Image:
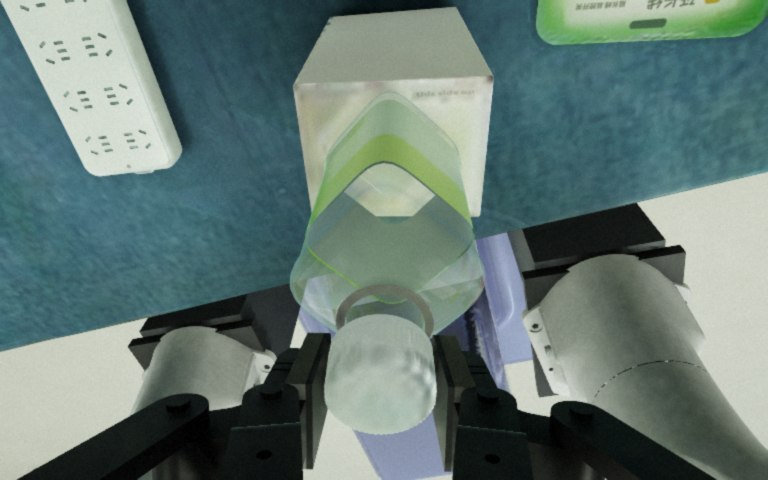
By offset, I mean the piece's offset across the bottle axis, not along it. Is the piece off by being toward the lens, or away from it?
Away from the lens, 2 mm.

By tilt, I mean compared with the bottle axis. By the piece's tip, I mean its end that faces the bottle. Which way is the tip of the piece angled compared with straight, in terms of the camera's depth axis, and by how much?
Away from the camera, 3°

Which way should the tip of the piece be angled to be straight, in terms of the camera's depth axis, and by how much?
Toward the camera, 3°

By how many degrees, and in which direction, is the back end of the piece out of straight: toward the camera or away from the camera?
3°, toward the camera

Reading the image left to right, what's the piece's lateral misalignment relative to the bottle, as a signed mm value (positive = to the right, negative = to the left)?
-1 mm

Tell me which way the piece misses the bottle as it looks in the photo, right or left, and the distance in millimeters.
Left, 1 millimeter

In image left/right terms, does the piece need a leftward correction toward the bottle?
No
